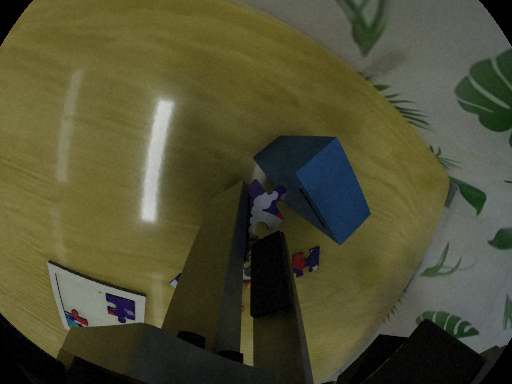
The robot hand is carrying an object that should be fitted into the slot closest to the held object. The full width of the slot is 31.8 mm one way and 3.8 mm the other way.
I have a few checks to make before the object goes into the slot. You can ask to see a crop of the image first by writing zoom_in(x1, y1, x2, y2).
zoom_in(200, 100, 360, 260)
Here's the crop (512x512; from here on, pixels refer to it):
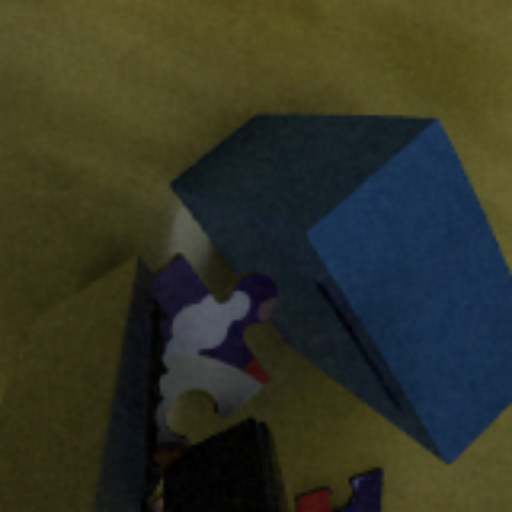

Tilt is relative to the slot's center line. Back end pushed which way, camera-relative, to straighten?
Away from the camera.

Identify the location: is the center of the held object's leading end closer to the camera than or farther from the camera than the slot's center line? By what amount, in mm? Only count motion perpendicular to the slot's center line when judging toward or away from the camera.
Can't tell exactly from this view: somewhere between 3 mm closer and 8 mm farther. A closer look or another angle would help.

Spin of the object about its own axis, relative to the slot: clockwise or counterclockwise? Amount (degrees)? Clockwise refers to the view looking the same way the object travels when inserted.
Clockwise, 2 degrees

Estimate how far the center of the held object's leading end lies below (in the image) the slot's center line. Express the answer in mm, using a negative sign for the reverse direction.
-19

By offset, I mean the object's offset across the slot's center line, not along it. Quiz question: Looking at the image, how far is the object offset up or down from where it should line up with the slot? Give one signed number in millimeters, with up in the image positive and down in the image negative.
+19 mm

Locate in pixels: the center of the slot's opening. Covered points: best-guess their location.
(361, 349)

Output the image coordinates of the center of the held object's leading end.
(271, 281)

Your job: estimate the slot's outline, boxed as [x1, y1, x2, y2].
[311, 278, 404, 412]

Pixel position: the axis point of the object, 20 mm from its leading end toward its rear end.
(186, 355)

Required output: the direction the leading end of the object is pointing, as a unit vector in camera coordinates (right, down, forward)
[0.76, -0.64, 0.14]

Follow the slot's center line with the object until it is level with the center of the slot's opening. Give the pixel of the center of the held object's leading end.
(285, 269)

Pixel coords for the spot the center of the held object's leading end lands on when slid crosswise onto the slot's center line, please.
(348, 362)

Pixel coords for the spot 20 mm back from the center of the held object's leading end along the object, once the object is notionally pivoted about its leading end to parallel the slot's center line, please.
(185, 355)

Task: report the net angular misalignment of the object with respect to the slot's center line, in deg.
5 degrees

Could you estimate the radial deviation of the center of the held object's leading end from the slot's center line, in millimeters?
20 mm
